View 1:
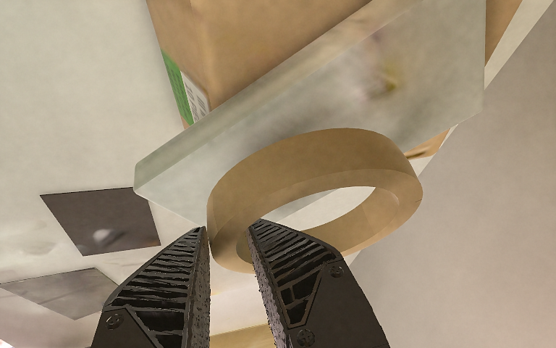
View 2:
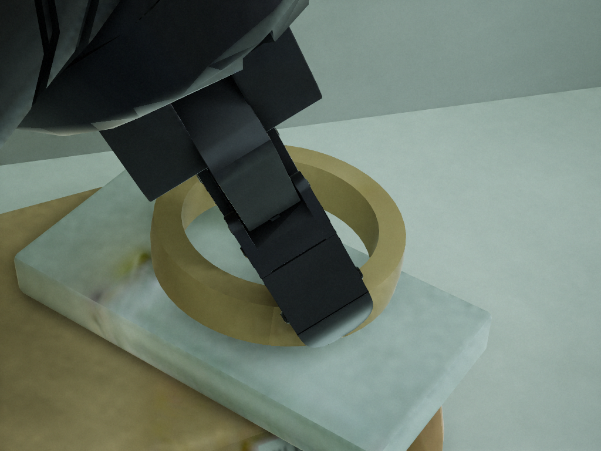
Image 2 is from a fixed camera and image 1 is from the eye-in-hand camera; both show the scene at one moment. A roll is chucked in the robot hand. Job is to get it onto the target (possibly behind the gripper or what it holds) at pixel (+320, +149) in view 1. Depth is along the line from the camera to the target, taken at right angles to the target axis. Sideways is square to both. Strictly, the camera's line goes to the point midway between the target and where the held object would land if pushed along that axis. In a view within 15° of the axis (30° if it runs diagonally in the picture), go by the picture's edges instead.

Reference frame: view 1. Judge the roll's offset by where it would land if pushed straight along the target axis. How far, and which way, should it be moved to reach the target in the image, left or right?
17 mm right
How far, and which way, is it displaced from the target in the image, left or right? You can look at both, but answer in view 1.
17 mm left
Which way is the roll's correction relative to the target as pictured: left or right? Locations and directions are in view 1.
Right
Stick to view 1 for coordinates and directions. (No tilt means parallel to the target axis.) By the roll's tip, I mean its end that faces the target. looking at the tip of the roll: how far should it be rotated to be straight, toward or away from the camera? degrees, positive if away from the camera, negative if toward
+5°
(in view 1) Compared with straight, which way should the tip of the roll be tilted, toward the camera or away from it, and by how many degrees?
Away from the camera, 5°
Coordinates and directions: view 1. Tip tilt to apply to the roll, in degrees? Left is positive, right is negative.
+3°
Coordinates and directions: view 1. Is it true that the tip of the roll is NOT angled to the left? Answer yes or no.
yes
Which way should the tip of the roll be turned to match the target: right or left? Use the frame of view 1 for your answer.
Left
